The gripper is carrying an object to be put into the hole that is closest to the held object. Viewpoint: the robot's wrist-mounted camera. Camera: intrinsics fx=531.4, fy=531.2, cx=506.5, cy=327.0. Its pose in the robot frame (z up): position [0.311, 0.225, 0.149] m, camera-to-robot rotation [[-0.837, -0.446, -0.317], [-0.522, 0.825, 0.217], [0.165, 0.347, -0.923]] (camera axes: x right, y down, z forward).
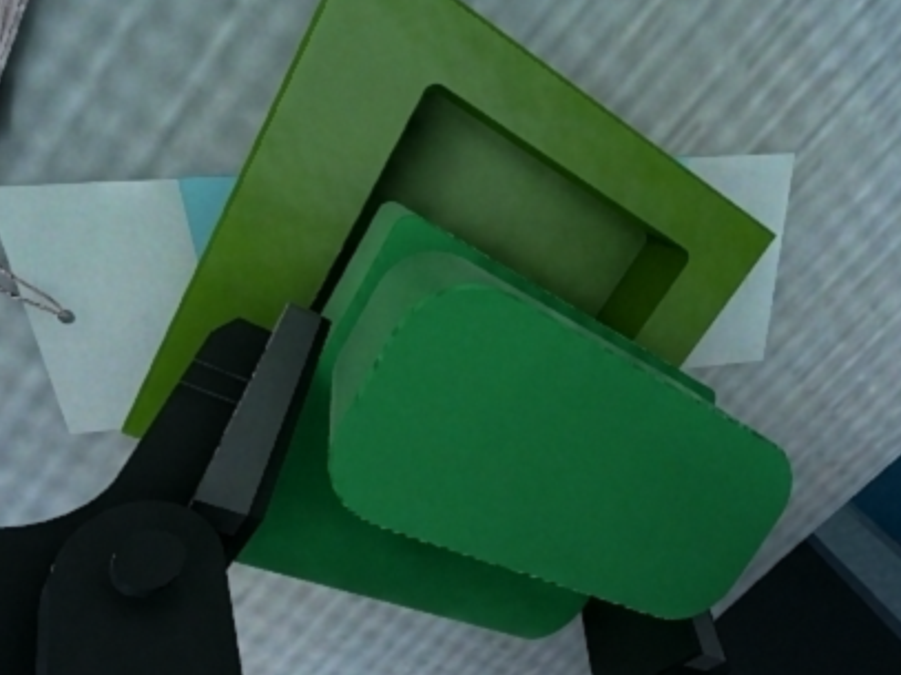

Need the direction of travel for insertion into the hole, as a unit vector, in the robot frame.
[0.00, 0.00, -1.00]
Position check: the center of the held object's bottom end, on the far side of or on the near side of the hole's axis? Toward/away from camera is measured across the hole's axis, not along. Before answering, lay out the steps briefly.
Leading end at (447, 406), hole at (491, 310)
Gap along the axis ≈ 6.1 mm
Pushed straight in, it lands at (446, 392)
Its miss has a component of 69.0 px to the far side
Scale that way ≈ 4.15 px/mm
Offset = 69.0 / 4.15 = 16.6 mm
Final answer: Far side
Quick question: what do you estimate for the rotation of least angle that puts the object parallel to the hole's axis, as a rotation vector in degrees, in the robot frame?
[-7, 4, 0]
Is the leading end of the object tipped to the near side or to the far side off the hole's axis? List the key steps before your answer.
If it were straight, the object would be seen about 29° from end-on
It's seen about 27° from end-on
Its tail end leans 29 - 27 = 2° to the near side, so its leading end points to the far side
Final answer: Far side
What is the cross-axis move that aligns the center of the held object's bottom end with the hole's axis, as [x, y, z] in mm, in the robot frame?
[1.2, -21.7, 0.0]
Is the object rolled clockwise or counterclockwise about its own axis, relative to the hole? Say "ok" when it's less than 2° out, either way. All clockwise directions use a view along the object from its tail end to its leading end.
ok
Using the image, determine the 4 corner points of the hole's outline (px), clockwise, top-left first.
(431, 77), (693, 254), (535, 481), (276, 369)
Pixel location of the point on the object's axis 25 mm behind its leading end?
(474, 465)
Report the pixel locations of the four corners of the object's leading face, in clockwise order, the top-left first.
(385, 196), (633, 342), (494, 565), (229, 480)
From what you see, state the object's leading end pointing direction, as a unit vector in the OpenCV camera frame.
[-0.29, -0.27, 0.92]
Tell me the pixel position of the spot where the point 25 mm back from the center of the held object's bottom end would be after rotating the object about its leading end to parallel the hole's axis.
(456, 476)
